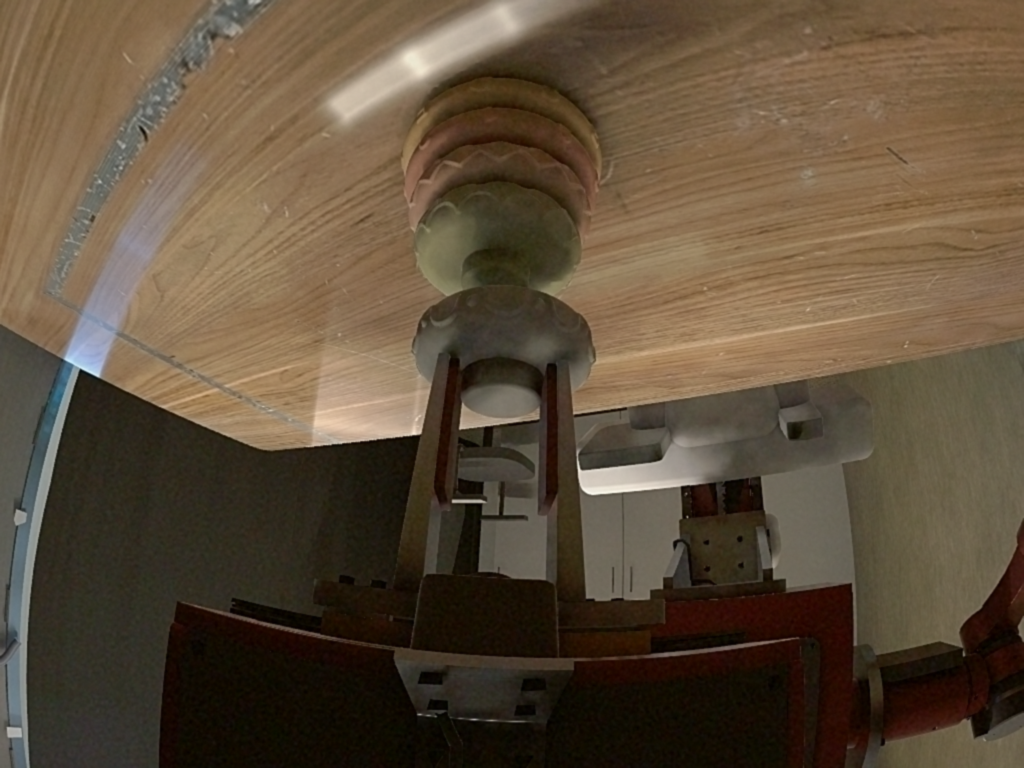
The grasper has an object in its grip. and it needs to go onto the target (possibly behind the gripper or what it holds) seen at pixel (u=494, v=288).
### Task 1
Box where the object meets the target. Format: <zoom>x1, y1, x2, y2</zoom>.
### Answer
<zoom>400, 200, 630, 430</zoom>
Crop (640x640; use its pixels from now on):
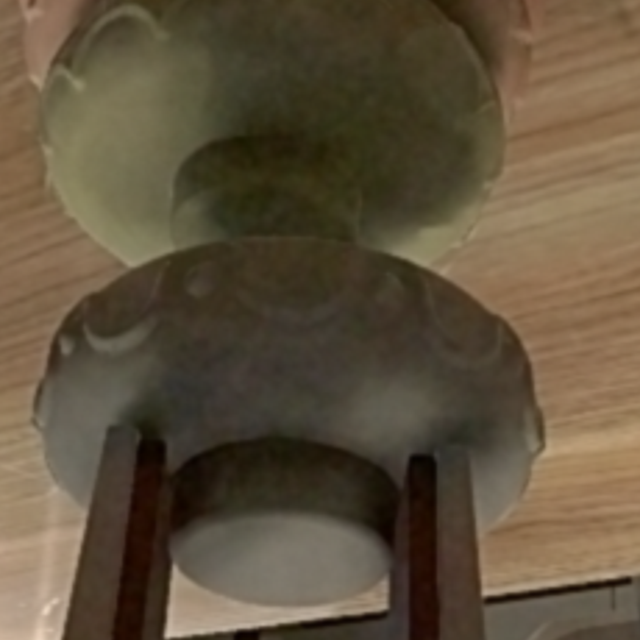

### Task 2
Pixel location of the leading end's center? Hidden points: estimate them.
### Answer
[291, 372]

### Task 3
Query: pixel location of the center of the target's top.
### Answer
[261, 245]

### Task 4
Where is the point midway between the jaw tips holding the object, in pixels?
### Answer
[284, 500]

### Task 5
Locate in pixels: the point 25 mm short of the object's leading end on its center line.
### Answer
[281, 551]

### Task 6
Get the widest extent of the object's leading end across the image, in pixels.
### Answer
443 px

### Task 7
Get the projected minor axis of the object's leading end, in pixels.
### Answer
254 px

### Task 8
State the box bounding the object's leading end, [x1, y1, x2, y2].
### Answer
[71, 226, 513, 482]

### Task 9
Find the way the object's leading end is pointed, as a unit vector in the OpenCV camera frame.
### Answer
[0.04, -0.88, 0.48]

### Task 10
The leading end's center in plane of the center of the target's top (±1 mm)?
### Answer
No

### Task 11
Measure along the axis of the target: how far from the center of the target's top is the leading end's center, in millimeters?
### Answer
22.6 mm

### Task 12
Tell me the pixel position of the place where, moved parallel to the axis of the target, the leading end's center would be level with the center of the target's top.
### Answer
[300, 227]

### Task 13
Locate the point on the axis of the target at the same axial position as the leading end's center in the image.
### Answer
[249, 388]

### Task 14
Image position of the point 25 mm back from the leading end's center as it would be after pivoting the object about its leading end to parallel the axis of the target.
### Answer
[280, 558]

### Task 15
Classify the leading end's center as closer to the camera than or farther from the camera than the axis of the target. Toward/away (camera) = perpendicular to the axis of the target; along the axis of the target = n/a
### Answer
Closer

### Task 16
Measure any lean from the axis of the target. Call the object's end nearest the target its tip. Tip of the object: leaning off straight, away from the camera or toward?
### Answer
Away

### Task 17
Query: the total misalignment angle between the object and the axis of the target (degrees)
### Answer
4°
